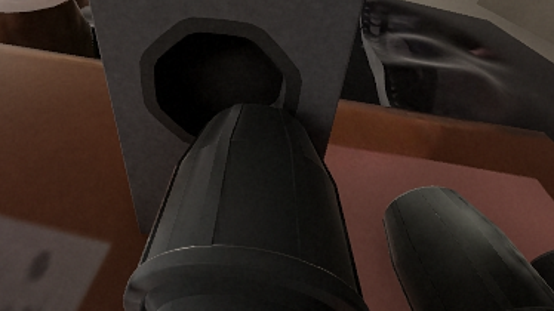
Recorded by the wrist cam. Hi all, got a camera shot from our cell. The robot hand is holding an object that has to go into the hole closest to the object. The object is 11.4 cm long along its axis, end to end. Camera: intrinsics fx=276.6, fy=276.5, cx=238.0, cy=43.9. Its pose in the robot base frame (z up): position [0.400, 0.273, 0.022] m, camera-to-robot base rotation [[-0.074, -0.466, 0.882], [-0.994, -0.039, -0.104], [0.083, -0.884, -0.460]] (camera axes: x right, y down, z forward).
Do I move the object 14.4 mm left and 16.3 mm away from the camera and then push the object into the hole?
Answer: No. That move goes the wrong way. Move the object 14.4 mm left and 16.3 mm towards the camera. Then guide it straight in.
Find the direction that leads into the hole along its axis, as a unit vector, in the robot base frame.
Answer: [0.98, -0.18, 0.00]
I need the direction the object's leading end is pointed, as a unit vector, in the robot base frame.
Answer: [0.98, -0.18, 0.01]
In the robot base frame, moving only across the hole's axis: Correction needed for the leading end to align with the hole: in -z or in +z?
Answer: +z
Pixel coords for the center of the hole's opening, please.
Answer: (218, 93)
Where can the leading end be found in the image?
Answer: (255, 141)
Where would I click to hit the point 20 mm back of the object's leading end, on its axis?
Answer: (252, 198)
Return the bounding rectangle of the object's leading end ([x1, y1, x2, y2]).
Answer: [204, 100, 308, 176]
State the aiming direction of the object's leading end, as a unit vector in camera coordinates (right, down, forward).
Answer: [0.11, -0.46, 0.88]
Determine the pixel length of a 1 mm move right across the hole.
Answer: 3.2
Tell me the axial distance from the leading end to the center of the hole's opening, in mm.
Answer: 1.4
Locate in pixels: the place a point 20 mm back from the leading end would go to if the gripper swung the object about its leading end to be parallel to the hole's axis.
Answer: (252, 198)
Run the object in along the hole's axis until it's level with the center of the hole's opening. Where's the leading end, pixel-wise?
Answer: (256, 138)
